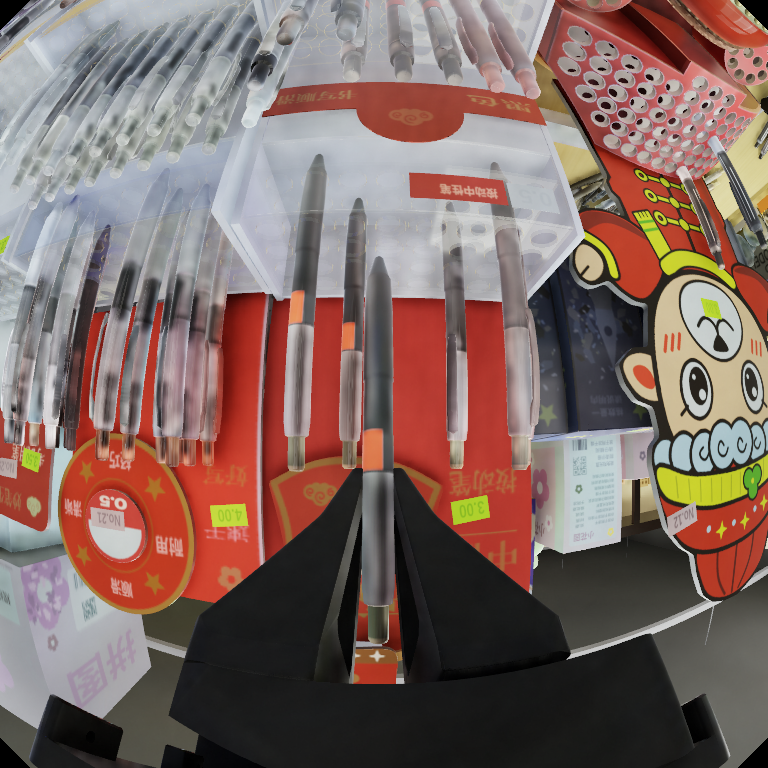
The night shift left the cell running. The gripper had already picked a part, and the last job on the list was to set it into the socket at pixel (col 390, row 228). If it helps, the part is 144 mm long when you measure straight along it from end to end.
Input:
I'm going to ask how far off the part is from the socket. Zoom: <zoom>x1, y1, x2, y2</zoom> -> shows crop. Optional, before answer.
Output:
<zoom>300, 180, 450, 330</zoom>
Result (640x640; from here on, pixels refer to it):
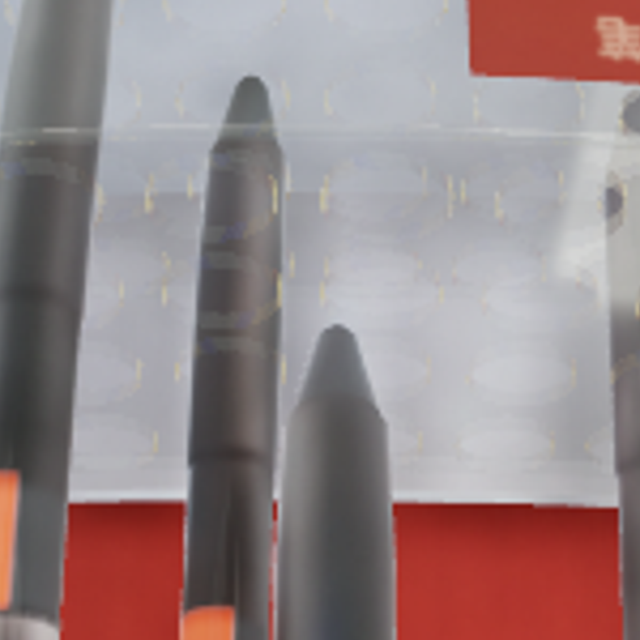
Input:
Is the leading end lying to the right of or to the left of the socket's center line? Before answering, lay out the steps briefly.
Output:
Leading end at [336, 332], socket at [387, 205]
Gap along the axis ≈ 9.3 mm
Pushed straight in, it lands at [337, 257]
Its miss has a component of 50.0 px to the left
Scale that way ≈ 9.97 px/mm
Offset = 50.0 / 9.97 = 5.0 mm
So: left
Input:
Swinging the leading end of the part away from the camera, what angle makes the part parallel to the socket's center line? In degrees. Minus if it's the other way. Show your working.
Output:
Leading end at [336, 332]
30 mm back along its center line: [335, 573]
If it were straight, that would be at [334, 605]
The difference has a component of 25.6 px nearer to the camera
At about 4.22 px/mm, that's 25.6 / 4.22 = 6.1 mm
Its tail end leans asin(6.1 / 30) = 12° that way, so its leading end points further from the camera
So: -12
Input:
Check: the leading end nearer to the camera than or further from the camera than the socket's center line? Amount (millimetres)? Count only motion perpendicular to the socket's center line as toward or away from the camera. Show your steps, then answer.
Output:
Leading end at [336, 332], socket at [387, 205]
Gap along the axis ≈ 9.3 mm
Pushed straight in, it lands at [337, 257]
Its miss has a component of 52.0 px further from the camera
Scale that way ≈ 5.7 px/mm
Offset = 52.0 / 5.7 = 9.1 mm
So: further, 9.1 mm
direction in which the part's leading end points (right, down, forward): [0.00, -0.91, 0.40]
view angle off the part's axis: 46°
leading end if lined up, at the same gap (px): [388, 282]
